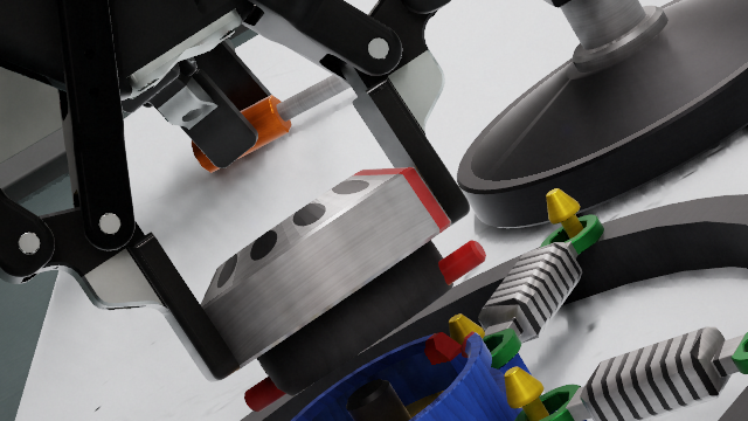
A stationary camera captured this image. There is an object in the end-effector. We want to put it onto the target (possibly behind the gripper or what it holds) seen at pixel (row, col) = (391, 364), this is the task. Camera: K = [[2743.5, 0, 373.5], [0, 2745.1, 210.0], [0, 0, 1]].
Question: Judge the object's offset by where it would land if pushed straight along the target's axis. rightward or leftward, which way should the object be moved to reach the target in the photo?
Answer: leftward
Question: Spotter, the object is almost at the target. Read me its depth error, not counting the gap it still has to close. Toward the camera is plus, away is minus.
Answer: -3.1 mm
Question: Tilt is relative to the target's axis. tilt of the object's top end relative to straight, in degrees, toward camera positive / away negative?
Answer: -15°
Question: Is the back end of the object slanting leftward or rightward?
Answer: It slants leftward.
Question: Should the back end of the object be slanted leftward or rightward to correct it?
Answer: It should be slanted rightward.
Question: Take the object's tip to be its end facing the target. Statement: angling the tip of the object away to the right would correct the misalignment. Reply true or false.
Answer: false
